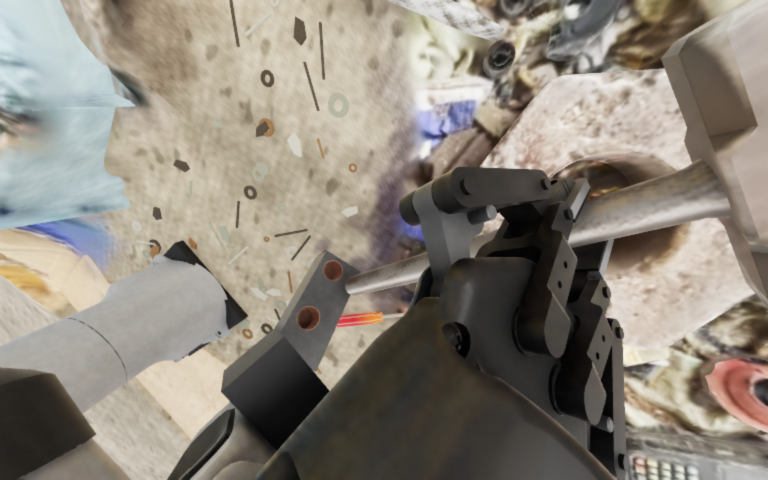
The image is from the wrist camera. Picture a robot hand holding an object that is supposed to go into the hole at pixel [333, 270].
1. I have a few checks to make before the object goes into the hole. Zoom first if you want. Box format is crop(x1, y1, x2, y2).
crop(300, 230, 420, 350)
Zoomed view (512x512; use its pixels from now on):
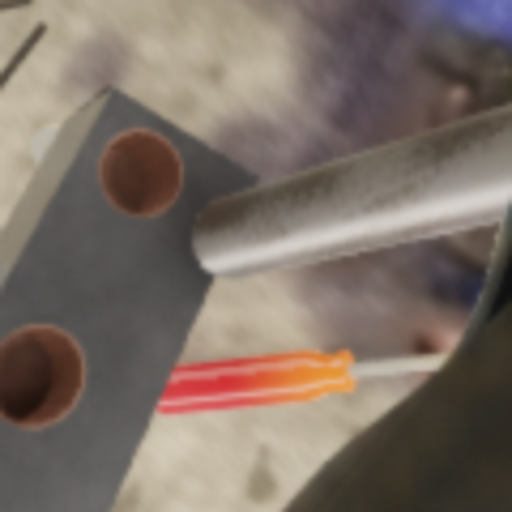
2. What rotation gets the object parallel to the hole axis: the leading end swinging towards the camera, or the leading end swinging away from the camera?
away
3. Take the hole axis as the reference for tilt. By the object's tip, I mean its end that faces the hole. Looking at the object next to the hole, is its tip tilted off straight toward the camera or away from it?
Its tip is tilted off toward the camera.
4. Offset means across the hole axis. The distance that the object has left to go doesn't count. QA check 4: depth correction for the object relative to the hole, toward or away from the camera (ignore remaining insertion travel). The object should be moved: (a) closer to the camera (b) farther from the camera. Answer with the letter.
a
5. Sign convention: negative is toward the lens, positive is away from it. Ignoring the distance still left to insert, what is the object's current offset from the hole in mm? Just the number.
9.5
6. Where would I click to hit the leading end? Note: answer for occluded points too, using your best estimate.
(223, 239)
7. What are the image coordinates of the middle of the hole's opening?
(141, 172)
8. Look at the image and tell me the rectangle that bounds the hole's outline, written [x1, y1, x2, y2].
[101, 132, 180, 214]
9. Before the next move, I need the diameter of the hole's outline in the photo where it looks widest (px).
83
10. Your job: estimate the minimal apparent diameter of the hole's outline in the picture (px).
77
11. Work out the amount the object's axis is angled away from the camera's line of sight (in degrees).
35
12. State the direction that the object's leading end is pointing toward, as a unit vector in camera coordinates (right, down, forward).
[-0.65, 0.29, 0.70]
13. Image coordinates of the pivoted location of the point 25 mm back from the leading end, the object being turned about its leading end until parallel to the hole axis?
(267, 227)
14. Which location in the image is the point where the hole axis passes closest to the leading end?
(162, 163)
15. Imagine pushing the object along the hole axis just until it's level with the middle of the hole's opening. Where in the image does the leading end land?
(200, 246)
